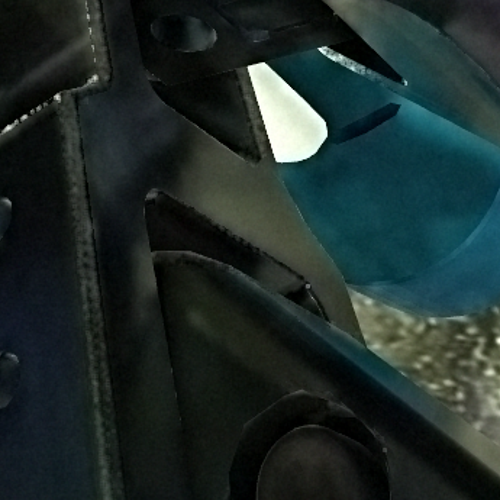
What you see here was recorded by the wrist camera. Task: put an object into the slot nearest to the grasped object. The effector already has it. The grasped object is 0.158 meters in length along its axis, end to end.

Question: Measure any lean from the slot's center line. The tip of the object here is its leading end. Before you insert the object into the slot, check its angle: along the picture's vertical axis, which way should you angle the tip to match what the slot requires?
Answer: Up
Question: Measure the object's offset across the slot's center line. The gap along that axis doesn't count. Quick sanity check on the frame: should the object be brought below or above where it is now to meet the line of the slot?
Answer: Above
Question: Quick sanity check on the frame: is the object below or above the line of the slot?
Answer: Below
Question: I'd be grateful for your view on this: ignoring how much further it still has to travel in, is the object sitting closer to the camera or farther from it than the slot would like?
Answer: farther
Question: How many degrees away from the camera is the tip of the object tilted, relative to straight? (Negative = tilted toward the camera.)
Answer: -12.6°
